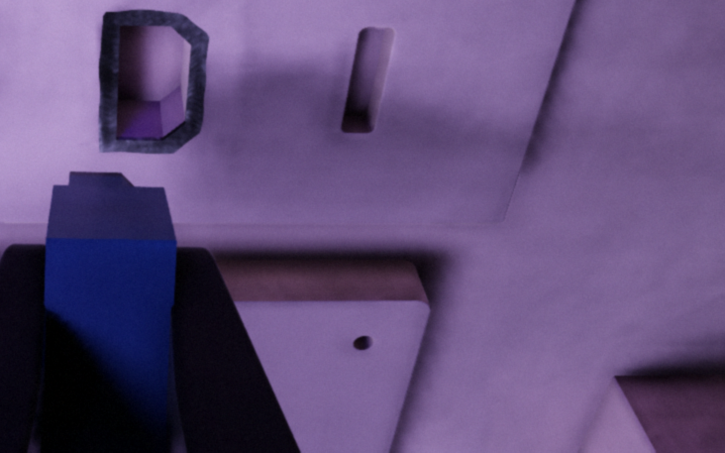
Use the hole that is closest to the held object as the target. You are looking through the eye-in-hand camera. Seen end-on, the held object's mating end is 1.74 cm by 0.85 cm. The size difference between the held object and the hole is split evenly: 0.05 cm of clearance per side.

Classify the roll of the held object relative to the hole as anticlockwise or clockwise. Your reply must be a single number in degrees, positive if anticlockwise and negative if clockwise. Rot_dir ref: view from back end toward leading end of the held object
-1
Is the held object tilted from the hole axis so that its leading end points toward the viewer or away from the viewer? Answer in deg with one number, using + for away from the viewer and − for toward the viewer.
23
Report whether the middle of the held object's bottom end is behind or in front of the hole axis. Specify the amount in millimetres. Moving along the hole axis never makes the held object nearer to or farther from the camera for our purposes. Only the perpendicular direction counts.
5 mm behind
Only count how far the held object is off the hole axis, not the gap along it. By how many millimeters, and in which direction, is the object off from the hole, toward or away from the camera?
5 mm away from the camera
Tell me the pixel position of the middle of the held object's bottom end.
(104, 245)
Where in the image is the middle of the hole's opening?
(153, 85)
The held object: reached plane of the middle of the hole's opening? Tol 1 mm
No
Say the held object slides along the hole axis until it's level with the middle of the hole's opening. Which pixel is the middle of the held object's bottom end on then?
(104, 120)
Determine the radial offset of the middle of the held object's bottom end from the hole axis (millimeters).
9
